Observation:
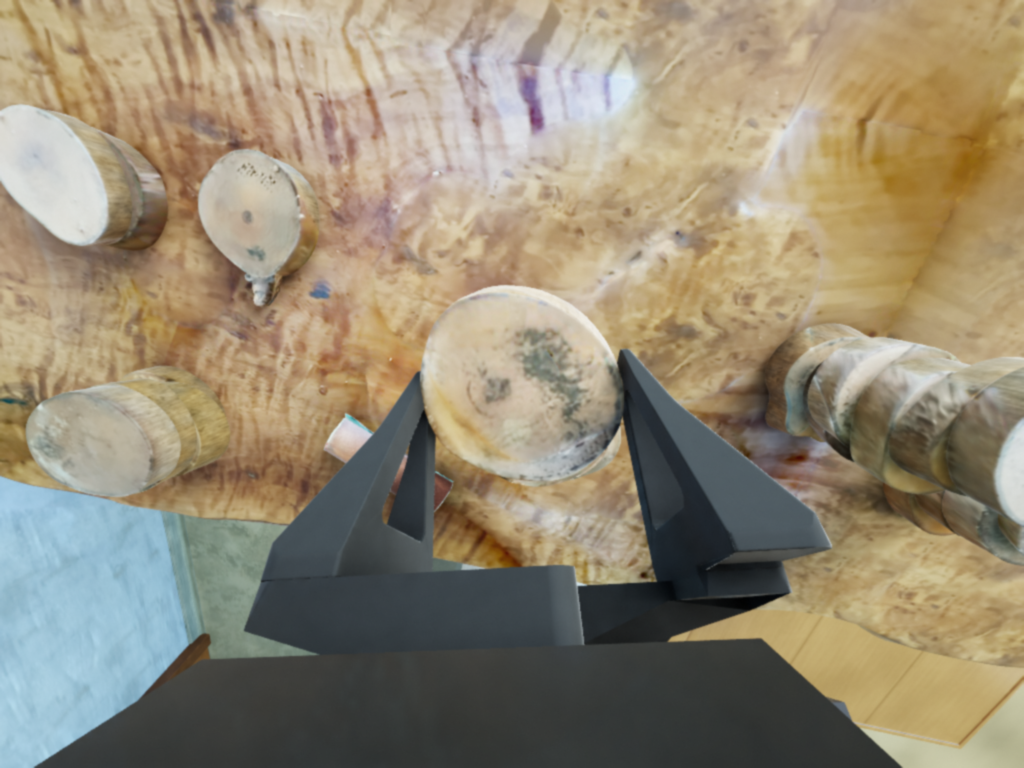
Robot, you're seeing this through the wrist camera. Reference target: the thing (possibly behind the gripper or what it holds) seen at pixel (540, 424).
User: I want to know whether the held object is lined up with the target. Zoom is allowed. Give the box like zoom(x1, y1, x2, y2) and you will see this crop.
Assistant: zoom(290, 150, 730, 590)
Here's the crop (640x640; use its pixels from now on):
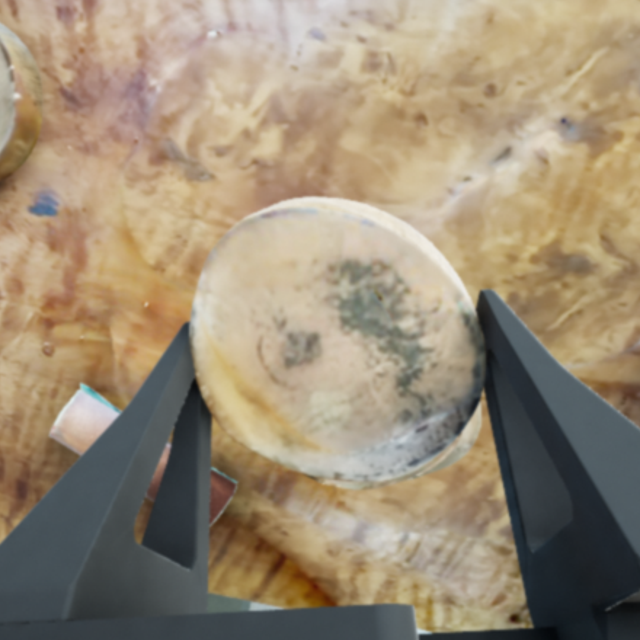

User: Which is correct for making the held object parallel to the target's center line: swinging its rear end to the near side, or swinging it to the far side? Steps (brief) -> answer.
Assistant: Leading end at (344, 325)
10 mm back along its center line: (344, 337)
If it were straight, that would be at (344, 335)
The difference has a component of 1.8 px to the far side
At about 3.5 px/mm, that's 1.8 / 3.5 = 0.5 mm
Its rear end leans asin(0.5 / 10) = 3° that way, so its leading end points to the near side
So: Near side

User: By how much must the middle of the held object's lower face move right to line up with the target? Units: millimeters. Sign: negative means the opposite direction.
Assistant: +5.5

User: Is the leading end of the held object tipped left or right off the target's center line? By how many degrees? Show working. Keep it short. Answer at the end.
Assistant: Leading end at (344, 325)
10 mm back along its center line: (344, 337)
If it were straight, that would be at (344, 335)
The difference has a component of 0.5 px right
At about 3.67 px/mm, that's 0.5 / 3.67 = 0.1 mm
Its rear end leans asin(0.1 / 10) = 1° that way, so its leading end points left
So: 1° left

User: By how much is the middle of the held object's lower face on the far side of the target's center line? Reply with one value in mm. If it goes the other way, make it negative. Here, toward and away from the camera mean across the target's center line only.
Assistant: -31.5

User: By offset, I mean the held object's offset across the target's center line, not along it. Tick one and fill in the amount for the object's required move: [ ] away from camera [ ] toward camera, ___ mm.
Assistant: Away from camera, 31.5 mm

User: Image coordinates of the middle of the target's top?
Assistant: (364, 399)

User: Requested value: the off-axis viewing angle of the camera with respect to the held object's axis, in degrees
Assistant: 19

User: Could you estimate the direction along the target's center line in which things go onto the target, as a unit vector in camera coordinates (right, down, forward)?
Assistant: [0.05, -0.30, 0.95]

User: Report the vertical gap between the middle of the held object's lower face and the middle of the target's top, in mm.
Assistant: 18.3

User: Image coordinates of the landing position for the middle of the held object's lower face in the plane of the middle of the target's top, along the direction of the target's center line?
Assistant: (344, 310)
